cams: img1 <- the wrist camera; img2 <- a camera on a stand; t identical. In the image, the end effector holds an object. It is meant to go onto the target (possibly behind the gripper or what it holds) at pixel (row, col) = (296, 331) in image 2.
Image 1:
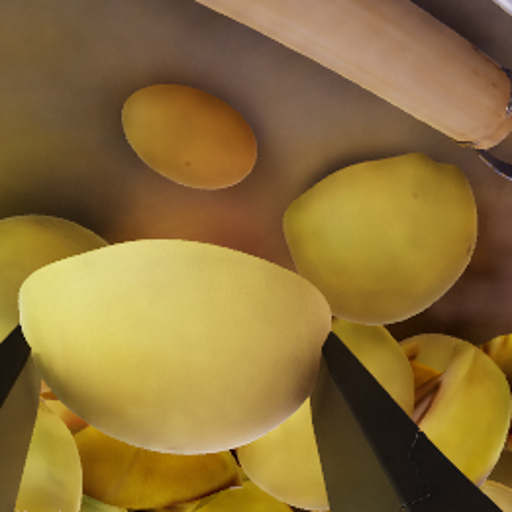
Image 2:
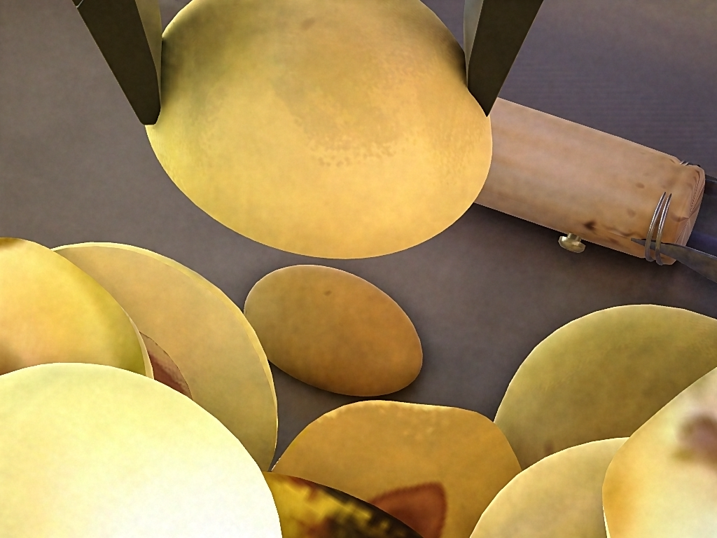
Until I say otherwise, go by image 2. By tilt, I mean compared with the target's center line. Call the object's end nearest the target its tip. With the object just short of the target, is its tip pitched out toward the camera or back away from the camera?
Back away from the camera
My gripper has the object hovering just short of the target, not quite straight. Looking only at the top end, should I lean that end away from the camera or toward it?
Away from the camera.
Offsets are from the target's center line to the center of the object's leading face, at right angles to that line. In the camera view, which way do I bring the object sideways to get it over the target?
To the right
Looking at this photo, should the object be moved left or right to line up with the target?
It should be moved right.
